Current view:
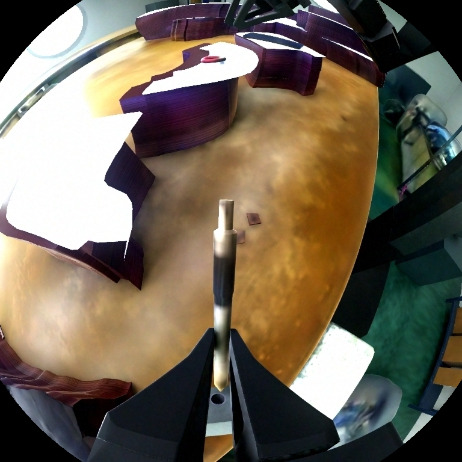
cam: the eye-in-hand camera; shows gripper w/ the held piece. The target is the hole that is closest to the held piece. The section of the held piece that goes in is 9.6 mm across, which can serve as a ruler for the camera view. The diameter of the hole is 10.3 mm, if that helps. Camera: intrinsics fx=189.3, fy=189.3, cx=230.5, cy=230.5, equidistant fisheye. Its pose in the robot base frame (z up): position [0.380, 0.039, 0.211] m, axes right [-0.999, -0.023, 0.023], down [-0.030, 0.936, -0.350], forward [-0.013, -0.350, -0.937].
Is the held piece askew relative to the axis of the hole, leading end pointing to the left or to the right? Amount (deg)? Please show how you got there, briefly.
Leading end at (220, 391)
50 mm back along its center line: (221, 353)
If it were straight, that would be at (220, 353)
The difference has a component of 1.0 px to the right
At about 1.67 px/mm, that's 1.0 / 1.67 = 0.6 mm
Its rear end leans asin(0.6 / 50) = 1° that way, so its leading end points to the left
Answer: left, 1°

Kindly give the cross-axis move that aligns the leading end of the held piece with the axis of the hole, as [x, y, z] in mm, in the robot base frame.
[1.9, 3.4, 5.2]

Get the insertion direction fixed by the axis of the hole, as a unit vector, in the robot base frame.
[0.00, 0.84, -0.55]

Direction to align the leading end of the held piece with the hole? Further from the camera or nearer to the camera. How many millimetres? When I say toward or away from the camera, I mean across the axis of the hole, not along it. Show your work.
Leading end at (220, 391), hole at (217, 398)
Gap along the axis ≈ 2.5 mm
Pushed straight in, it lands at (220, 392)
Its miss has a component of 6.3 px further from the camera
Scale that way ≈ 1.03 px/mm
Offset = 6.3 / 1.03 = 6.1 mm
Answer: nearer, 6.1 mm

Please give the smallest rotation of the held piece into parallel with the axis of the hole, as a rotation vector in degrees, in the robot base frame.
[0, 0, 1]
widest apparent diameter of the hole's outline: 14 px
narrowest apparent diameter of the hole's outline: 11 px
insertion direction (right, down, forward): [-0.03, 0.97, 0.22]
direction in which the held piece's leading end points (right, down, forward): [-0.04, 0.97, 0.22]
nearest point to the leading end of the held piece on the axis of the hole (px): (217, 397)
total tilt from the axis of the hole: 1°
